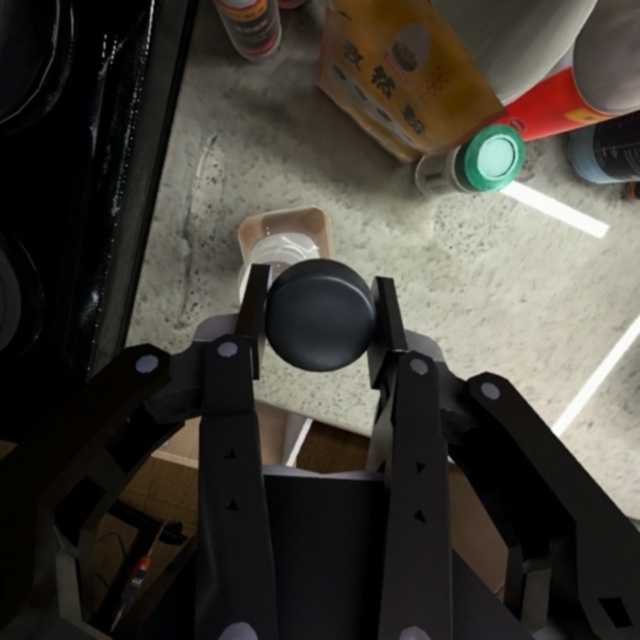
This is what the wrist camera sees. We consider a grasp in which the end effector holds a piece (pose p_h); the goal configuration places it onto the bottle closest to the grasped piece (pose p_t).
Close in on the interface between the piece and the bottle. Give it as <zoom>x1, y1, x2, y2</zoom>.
<zoom>220, 190, 450, 420</zoom>
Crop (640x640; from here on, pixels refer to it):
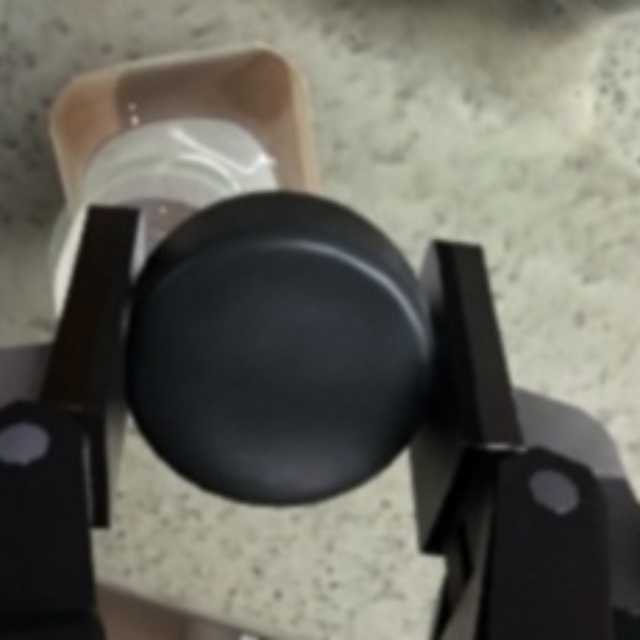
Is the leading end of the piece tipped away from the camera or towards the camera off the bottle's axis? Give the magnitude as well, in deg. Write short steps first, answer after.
If it were straight, the piece would be seen about 18° from end-on
It's seen about 24° from end-on
Its rear end leans 24 - 18 = 6° away from the camera, so its leading end points towards the camera
So: 6° towards
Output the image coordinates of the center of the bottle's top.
(156, 300)
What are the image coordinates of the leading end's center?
(276, 330)
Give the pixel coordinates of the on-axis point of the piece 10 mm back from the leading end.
(278, 361)
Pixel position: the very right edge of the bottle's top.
(258, 313)
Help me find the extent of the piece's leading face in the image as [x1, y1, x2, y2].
[129, 188, 420, 454]
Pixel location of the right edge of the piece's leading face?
(418, 347)
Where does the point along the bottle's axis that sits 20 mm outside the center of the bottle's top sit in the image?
(141, 342)
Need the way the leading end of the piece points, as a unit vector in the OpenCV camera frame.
[-0.03, -0.43, 0.90]
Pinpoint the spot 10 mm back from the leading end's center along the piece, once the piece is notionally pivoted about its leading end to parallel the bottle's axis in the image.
(278, 354)
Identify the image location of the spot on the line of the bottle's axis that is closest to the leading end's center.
(145, 330)
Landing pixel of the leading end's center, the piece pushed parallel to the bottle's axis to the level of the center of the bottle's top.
(273, 299)
